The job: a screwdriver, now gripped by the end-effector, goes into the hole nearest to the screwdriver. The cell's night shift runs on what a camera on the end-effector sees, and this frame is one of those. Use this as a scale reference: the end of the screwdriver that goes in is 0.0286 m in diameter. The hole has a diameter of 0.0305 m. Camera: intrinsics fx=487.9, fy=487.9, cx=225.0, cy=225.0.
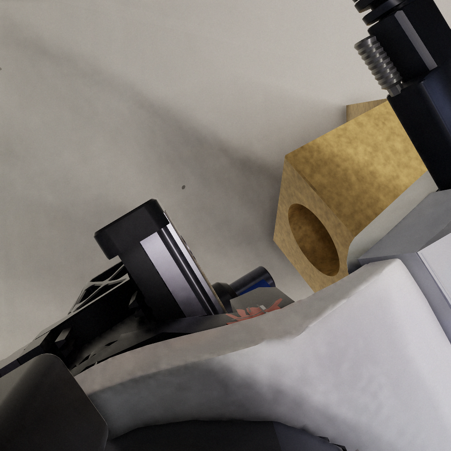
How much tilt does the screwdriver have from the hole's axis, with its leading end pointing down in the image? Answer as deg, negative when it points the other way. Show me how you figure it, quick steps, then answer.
Leading end at [267, 277]
10 mm back along its center line: [244, 291]
If it were straight, that would be at [244, 291]
The difference has a component of 0.3 px down in the image
At about 2.85 px/mm, that's 0.3 / 2.85 = 0.1 mm
Its rear end leans asin(0.1 / 10) = 1° that way, so its leading end points up in the image
Answer: -1
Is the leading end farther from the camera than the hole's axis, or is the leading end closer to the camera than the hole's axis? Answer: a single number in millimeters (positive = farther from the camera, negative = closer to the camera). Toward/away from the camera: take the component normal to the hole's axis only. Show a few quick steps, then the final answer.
Leading end at [267, 277], hole at [312, 240]
Gap along the axis ≈ 21.8 mm
Pushed straight in, it lands at [315, 248]
Its miss has a component of 1.6 px farther from the camera
Scale that way ≈ 1.06 px/mm
Offset = 1.6 / 1.06 = 1.5 mm
Answer: 1.5
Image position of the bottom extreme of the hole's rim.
[334, 276]
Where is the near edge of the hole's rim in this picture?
[327, 230]
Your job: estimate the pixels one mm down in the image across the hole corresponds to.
2.7
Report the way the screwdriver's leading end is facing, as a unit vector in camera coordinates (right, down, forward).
[0.84, -0.48, 0.27]
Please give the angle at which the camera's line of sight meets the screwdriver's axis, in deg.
73°
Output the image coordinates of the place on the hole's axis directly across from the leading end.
[264, 269]
